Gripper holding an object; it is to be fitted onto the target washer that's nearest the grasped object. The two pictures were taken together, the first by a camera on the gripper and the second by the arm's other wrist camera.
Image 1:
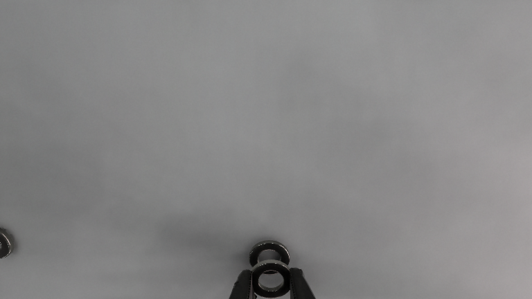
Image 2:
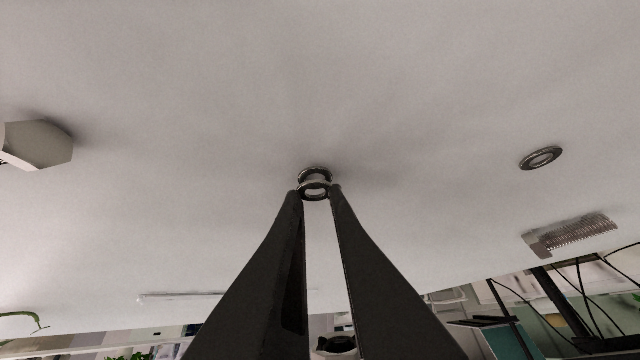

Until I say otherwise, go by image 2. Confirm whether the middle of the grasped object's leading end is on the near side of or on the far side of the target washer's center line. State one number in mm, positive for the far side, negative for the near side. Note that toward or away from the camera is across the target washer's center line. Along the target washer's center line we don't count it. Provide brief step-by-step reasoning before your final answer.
Image 2: leading end at [314, 189], target washer at [315, 179]
Image 1: leading end at [271, 277], target washer at [269, 259]
Let g be the gap along the axis, d the offset away from image 2's camera, and s the offset to the right in image 2
s ≈ -0.8 mm
In image 2 it looks 5.0 mm out along the axis: 0.8 g + 0.6 d = 5.0
In image 1 it looks 7.0 mm out along the axis: 0.71 g - 0.7 d - 0.04 s = 7.0
Solving: g = 7.8 mm, d = -2.1 mm
Answer: -2.1
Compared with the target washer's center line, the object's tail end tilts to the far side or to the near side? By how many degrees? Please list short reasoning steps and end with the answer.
Leading end at [314, 189]
10 mm back along its center line: [316, 206]
If it were straight, that would be at [316, 206]
The difference has a component of 0.5 px to the far side
At about 1.0 px/mm, that's 0.5 / 1.0 = 0.5 mm
Its tail end leans asin(0.5 / 10) = 3° that way, so its leading end points to the near side
Answer: 3° to the far side
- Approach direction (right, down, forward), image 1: [0.01, -0.31, 0.95]
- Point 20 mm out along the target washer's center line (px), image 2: [318, 211]
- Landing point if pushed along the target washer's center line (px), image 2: [313, 177]
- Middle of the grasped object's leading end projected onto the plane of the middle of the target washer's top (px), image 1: [270, 263]
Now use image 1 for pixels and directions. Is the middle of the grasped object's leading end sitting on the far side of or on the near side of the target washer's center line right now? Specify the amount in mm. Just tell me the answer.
2.0 mm to the far side
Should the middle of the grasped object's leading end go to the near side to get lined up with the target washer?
Yes
